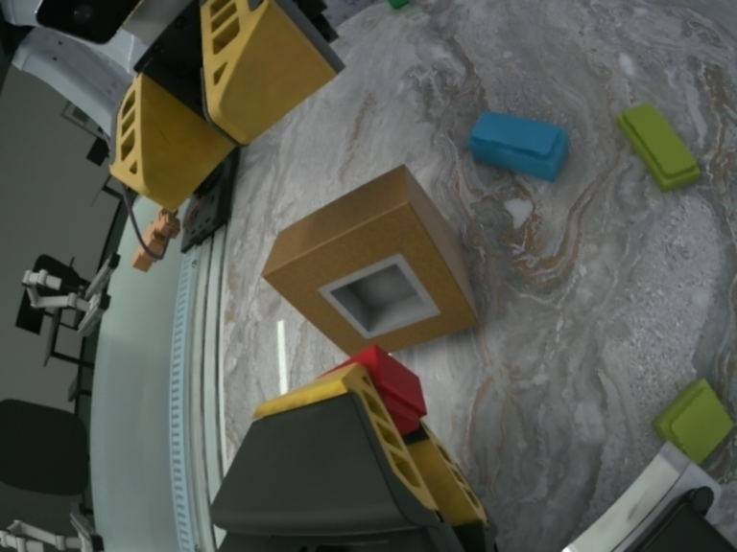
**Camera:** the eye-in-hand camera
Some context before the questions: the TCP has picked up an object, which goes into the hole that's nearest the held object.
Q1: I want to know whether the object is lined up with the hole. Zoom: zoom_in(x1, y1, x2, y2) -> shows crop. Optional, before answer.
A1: zoom_in(240, 210, 470, 440)
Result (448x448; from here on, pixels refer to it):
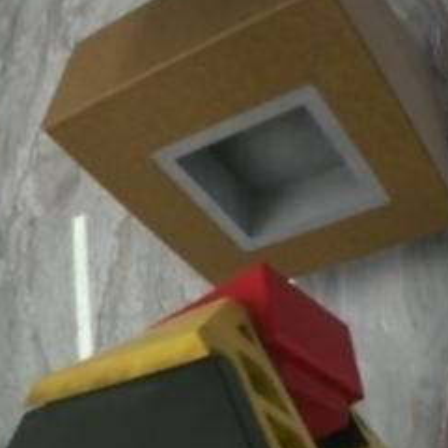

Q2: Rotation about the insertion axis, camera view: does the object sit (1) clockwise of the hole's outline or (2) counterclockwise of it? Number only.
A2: 2

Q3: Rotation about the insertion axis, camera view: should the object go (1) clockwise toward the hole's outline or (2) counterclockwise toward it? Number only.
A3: 1

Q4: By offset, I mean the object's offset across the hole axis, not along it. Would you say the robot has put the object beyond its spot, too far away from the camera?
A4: Yes

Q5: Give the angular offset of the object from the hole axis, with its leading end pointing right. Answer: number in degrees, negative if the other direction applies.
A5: -7.4

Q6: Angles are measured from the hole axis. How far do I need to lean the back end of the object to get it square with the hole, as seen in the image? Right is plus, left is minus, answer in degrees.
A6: -7.4°

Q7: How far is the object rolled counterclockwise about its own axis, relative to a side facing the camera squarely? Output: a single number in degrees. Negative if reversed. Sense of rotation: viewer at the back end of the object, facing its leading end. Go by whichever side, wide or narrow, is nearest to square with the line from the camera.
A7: 35.4

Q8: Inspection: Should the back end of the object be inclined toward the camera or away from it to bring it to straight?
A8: The back end should be inclined 6.4° away from the camera.

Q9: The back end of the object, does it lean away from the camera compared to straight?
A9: No
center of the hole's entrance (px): (274, 179)
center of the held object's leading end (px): (251, 328)
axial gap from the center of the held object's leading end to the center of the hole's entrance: 37.7 mm
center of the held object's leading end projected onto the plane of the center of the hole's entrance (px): (257, 199)
